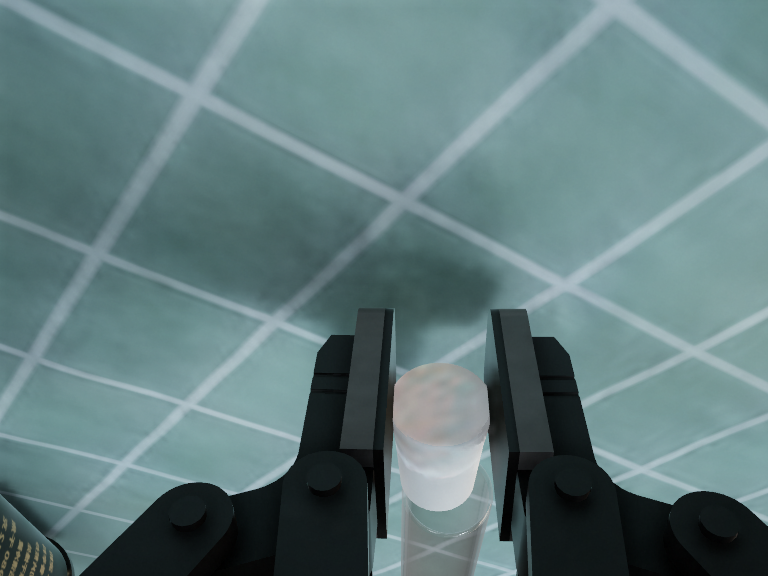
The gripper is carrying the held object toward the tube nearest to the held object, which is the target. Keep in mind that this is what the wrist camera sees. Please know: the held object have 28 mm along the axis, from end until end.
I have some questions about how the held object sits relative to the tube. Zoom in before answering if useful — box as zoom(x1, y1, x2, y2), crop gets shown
zoom(310, 360, 510, 560)
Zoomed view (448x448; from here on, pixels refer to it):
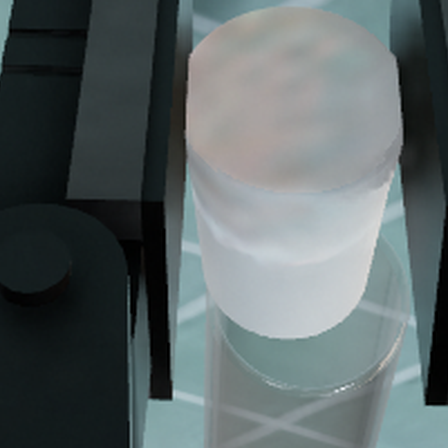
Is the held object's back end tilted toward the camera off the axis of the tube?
No
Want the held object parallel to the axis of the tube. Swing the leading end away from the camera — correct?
Yes
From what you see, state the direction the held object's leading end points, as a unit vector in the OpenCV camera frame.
[0.02, 0.70, 0.71]
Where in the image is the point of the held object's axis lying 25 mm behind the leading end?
[292, 114]
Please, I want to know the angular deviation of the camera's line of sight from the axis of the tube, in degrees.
22 deg
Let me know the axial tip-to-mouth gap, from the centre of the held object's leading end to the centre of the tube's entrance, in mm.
2.2 mm
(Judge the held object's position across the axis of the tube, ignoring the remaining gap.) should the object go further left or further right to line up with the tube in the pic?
further right
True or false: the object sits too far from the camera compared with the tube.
True
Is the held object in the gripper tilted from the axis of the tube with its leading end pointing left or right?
Right
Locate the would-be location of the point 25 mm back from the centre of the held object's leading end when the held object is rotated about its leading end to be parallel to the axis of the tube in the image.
[296, 148]
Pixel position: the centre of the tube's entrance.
[307, 294]
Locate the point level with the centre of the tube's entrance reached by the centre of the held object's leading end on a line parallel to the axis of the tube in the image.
[284, 276]
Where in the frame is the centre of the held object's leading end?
[284, 267]
